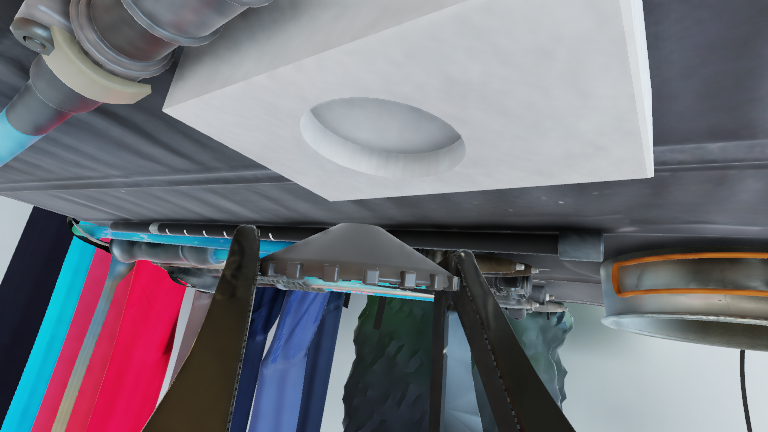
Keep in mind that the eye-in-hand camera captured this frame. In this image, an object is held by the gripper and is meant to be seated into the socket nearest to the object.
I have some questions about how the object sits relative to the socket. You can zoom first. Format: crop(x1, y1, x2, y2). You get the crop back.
crop(230, 40, 520, 330)
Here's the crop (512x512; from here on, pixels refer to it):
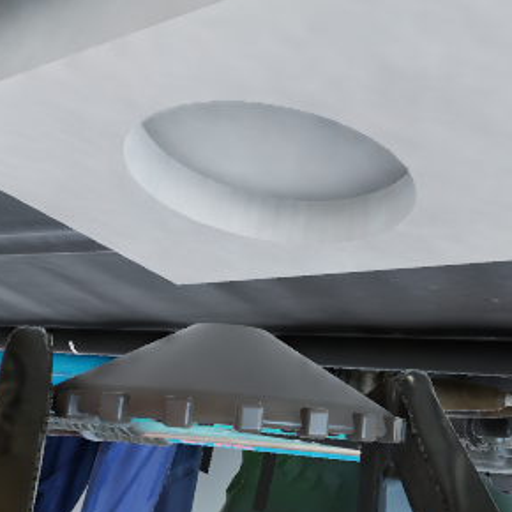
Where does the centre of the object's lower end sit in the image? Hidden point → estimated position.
(229, 328)
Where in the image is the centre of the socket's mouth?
(268, 185)
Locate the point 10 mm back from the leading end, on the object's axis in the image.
(224, 395)
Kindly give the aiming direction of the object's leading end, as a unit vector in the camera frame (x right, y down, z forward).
[0.08, -0.98, 0.16]
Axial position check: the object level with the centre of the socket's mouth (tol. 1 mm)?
No
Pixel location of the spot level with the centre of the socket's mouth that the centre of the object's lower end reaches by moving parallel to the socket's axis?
(256, 182)
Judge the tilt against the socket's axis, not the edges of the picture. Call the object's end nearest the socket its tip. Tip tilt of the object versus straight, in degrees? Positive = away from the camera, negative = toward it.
-7°
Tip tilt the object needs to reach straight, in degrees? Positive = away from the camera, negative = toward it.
+7°
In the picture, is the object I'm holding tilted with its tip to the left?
Yes
